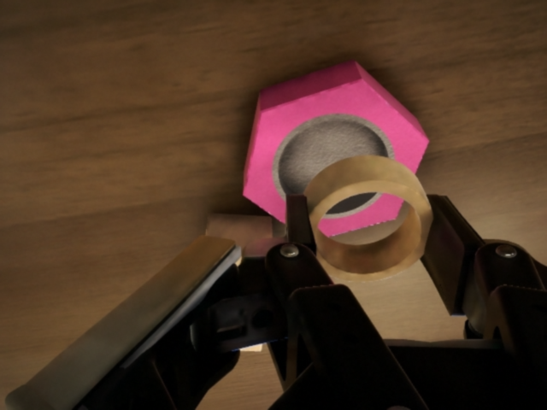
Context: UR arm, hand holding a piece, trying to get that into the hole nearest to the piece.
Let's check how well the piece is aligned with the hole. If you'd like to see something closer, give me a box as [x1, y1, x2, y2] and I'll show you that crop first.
[230, 0, 490, 260]
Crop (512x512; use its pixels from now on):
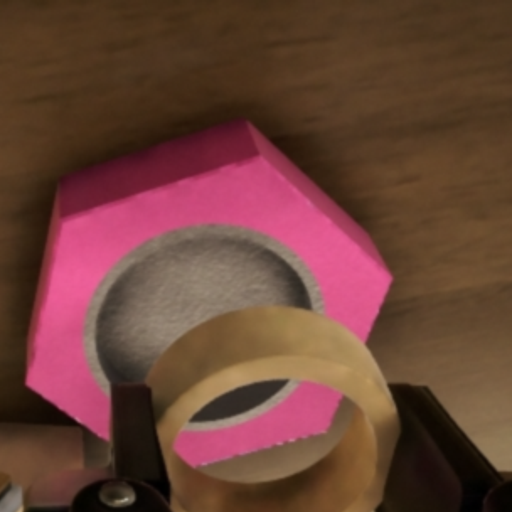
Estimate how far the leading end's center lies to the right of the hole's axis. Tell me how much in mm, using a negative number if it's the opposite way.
6.3
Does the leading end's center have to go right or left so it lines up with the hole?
Left
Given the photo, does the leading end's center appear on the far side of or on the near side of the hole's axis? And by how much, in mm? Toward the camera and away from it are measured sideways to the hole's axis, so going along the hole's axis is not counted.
3.8 mm to the near side
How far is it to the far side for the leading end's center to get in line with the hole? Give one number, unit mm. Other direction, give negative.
3.8
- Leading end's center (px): [258, 408]
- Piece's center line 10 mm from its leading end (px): [267, 445]
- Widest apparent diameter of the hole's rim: 220 px
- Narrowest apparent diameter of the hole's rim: 184 px
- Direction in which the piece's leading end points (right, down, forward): [-0.01, -0.59, 0.81]
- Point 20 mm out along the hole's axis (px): [217, 392]
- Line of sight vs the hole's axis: 33°
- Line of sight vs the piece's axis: 38°
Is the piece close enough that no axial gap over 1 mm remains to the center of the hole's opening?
No
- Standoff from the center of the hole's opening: 32.5 mm
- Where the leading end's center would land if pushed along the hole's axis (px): [231, 310]
